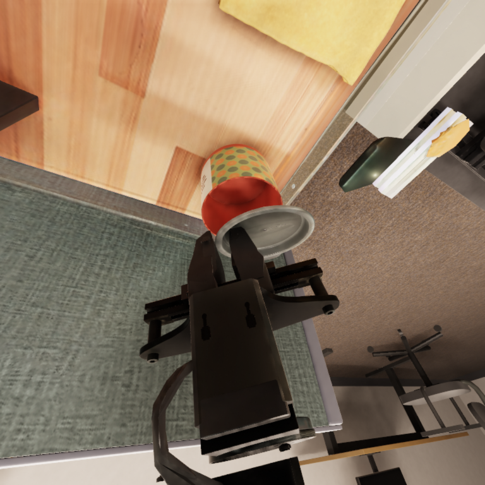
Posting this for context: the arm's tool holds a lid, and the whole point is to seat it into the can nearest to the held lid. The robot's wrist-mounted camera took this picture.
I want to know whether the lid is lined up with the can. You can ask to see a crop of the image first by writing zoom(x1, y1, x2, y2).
zoom(170, 150, 350, 330)
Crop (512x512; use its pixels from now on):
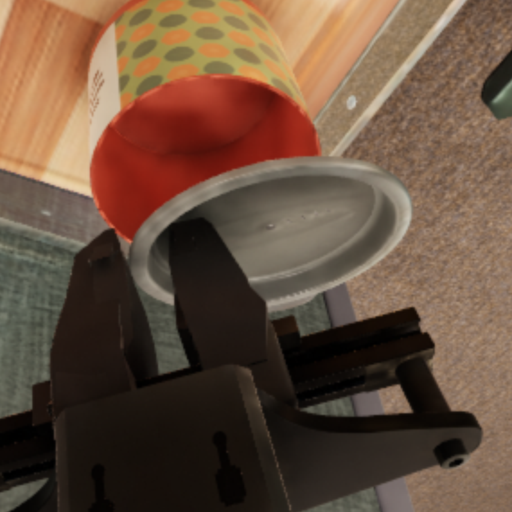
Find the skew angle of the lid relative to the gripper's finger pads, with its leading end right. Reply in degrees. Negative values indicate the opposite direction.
4
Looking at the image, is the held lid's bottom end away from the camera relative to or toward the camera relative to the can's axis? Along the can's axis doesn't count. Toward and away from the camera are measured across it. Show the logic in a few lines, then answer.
Leading end at (265, 225), can at (207, 178)
Gap along the axis ≈ 28.8 mm
Pushed straight in, it lands at (245, 152)
Its miss has a component of 15.8 px toward the camera
Scale that way ≈ 2.91 px/mm
Offset = 15.8 / 2.91 = 5.4 mm
=> toward
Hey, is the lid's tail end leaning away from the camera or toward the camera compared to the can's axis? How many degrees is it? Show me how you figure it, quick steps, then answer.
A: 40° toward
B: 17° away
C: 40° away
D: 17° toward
If it were straight, the lid would be seen about 44° from end-on
It's seen about 61° from end-on
Its tail end leans 61 - 44 = 17° away from the camera, so its leading end points toward the camera
=> B
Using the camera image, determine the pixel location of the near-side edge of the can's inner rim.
(181, 82)
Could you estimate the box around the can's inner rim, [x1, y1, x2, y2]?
[93, 79, 317, 257]
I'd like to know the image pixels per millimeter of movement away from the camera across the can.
2.8
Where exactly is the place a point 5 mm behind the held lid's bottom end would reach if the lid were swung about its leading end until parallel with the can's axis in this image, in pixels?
(269, 240)
